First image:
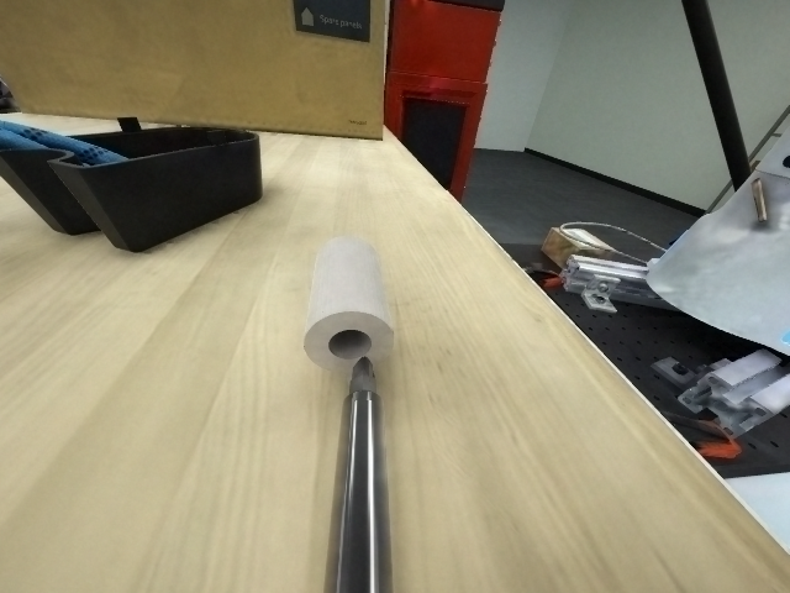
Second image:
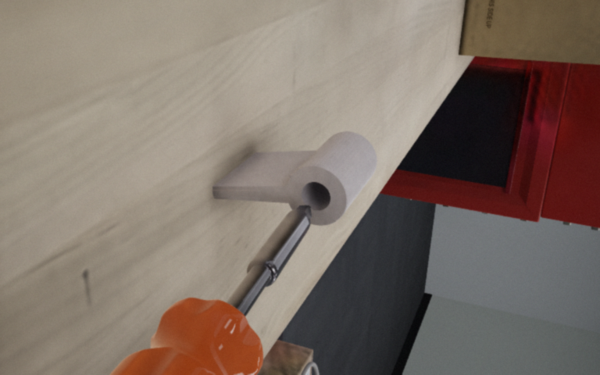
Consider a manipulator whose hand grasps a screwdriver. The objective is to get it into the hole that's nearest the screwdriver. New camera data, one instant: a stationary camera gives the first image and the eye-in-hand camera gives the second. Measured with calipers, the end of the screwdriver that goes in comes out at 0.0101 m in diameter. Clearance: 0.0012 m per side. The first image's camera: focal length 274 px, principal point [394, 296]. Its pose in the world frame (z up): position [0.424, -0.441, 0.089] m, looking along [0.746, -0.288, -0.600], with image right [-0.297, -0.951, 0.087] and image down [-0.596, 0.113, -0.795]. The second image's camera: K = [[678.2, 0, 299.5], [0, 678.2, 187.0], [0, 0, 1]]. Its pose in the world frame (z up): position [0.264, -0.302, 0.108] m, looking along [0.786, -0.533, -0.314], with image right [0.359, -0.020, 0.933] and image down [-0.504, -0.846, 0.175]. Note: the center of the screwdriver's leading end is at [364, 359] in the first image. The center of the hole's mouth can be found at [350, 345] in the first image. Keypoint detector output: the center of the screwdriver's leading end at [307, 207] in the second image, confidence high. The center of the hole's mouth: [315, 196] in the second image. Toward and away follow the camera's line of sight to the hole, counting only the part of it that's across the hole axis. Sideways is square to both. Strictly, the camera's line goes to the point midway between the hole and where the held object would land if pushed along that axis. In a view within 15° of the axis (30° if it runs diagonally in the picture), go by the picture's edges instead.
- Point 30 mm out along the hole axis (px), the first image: [353, 453]
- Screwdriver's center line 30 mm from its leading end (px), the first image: [361, 470]
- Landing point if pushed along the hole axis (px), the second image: [311, 204]
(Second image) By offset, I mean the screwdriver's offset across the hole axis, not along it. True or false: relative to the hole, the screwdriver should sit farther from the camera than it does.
False
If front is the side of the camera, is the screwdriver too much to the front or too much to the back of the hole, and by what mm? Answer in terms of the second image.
Too much to the back, 4.2 mm.
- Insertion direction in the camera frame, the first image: [-0.15, -0.61, 0.78]
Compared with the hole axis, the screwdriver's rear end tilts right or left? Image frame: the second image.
Right
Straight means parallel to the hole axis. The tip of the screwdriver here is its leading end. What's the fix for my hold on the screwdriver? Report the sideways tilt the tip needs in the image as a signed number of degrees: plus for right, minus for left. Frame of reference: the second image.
2°
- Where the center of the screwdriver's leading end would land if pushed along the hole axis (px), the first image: [363, 348]
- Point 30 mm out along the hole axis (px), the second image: [288, 227]
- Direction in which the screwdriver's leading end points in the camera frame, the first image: [-0.08, -0.52, 0.85]
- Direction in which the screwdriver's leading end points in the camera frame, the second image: [0.25, -0.31, 0.92]
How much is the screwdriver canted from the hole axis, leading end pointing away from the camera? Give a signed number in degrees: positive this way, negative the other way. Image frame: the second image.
+7
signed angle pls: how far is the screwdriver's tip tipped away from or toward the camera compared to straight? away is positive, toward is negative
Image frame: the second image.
+7°
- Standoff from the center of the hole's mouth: 4.0 mm
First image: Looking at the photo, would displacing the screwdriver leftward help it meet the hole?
Yes
